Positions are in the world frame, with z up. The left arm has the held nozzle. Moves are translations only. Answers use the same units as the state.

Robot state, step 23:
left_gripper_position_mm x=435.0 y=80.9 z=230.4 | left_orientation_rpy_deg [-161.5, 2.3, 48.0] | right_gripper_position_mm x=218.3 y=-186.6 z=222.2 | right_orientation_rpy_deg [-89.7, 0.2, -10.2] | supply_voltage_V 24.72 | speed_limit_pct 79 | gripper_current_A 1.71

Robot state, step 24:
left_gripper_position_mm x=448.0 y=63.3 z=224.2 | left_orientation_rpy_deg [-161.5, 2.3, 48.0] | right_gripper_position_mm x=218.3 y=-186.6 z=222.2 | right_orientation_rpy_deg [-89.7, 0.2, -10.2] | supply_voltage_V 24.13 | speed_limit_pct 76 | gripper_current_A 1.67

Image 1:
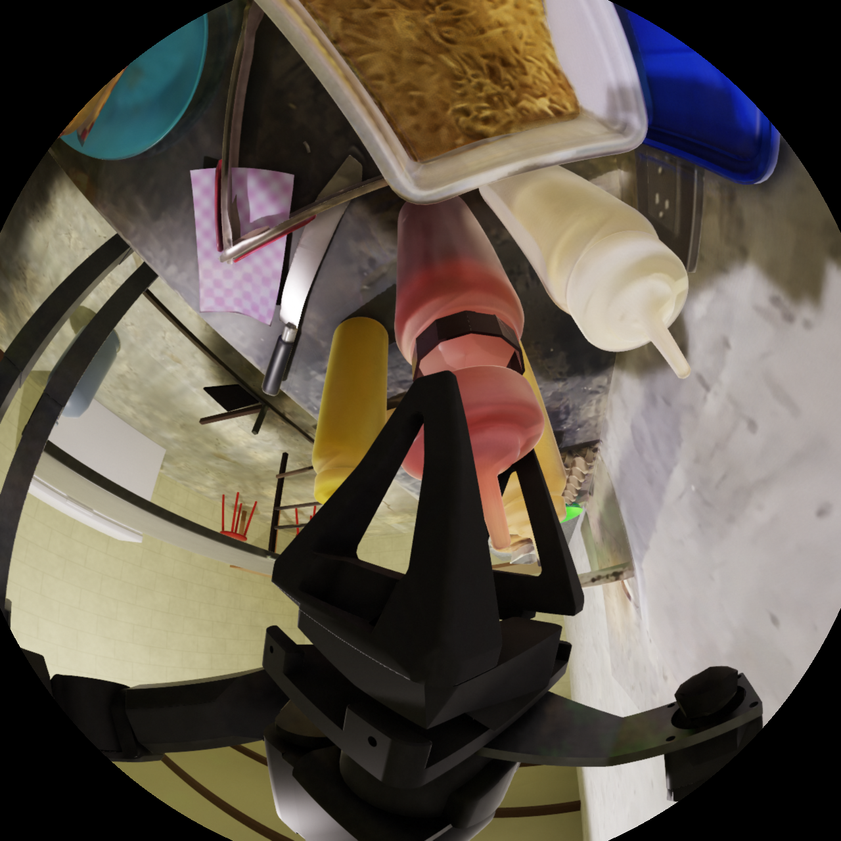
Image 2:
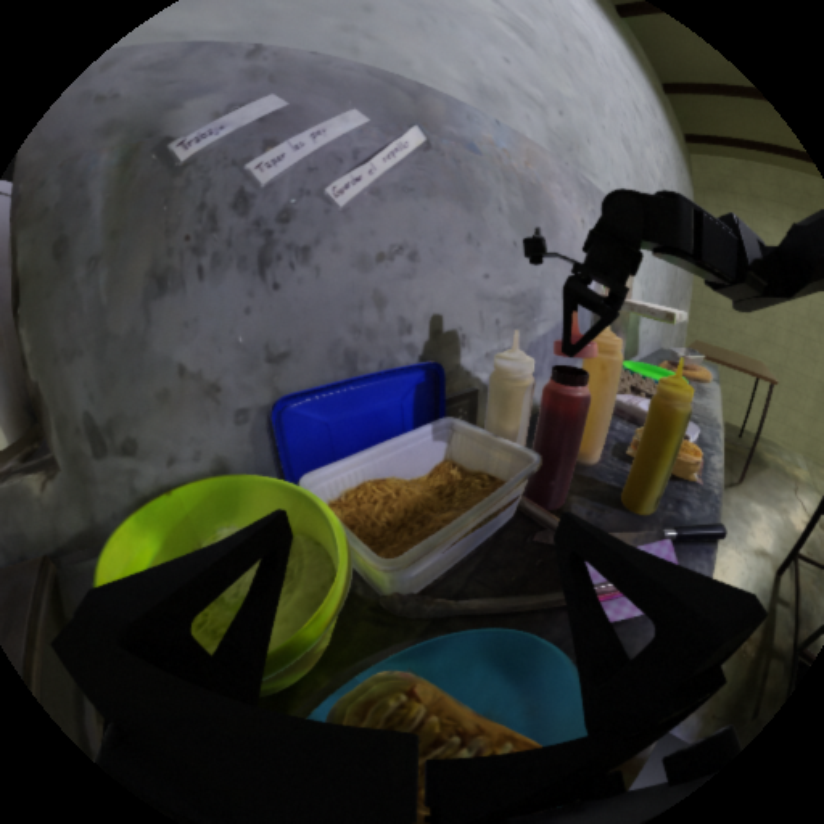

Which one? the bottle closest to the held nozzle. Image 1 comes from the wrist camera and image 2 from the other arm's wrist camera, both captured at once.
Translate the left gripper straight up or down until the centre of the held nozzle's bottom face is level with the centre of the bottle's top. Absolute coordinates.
x=448.0 y=63.3 z=202.8
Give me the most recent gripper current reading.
1.67 A
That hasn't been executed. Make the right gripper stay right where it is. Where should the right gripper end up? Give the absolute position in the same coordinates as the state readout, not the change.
x=218.3 y=-186.6 z=222.2
